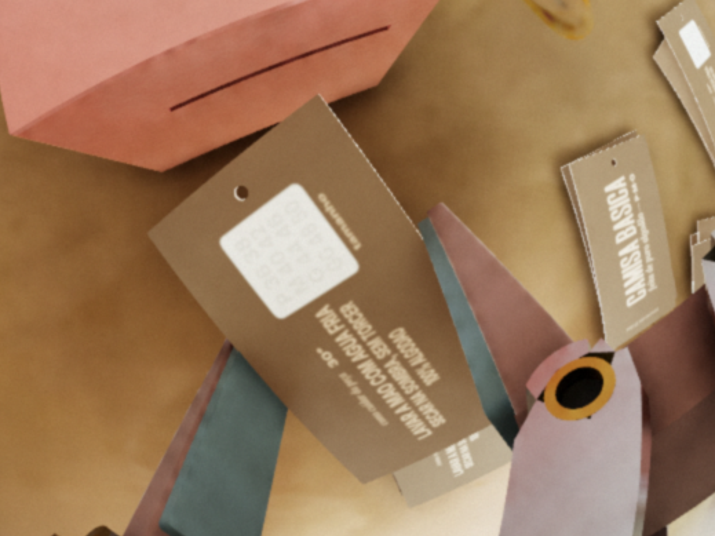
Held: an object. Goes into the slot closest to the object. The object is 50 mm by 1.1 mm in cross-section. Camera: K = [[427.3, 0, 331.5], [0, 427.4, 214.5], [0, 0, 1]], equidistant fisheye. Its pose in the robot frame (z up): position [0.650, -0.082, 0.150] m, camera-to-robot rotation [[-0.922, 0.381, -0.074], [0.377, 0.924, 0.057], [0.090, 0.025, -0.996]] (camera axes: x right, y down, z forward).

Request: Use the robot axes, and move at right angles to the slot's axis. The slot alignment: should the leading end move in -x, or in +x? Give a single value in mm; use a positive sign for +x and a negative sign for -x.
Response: -19
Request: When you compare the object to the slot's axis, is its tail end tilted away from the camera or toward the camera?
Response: Away
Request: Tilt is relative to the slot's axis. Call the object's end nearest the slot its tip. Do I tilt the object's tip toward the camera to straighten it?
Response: No.
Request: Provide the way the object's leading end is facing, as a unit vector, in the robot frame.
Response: [0.24, -0.97, 0.03]
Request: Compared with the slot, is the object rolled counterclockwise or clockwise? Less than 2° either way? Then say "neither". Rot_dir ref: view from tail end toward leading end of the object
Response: Counterclockwise
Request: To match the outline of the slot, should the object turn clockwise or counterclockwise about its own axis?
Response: Clockwise
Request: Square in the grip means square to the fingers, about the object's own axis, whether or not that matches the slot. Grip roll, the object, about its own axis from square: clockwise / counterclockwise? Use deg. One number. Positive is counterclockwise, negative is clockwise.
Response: -1
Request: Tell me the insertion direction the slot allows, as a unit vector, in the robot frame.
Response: [0.00, -1.00, 0.00]
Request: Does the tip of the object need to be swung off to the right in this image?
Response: Yes.
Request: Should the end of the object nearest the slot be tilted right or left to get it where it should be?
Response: right
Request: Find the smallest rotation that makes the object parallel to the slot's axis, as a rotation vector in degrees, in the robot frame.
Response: [2, 0, -14]
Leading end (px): (224, 167)
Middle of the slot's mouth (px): (280, 64)
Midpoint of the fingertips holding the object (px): (350, 303)
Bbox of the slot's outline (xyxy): [167, 24, 391, 111]
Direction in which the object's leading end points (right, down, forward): [-0.59, -0.80, -0.10]
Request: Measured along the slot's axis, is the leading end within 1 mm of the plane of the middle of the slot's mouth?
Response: No
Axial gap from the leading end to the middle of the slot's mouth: 16 mm
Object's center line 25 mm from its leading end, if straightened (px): (269, 277)
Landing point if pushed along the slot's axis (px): (197, 99)
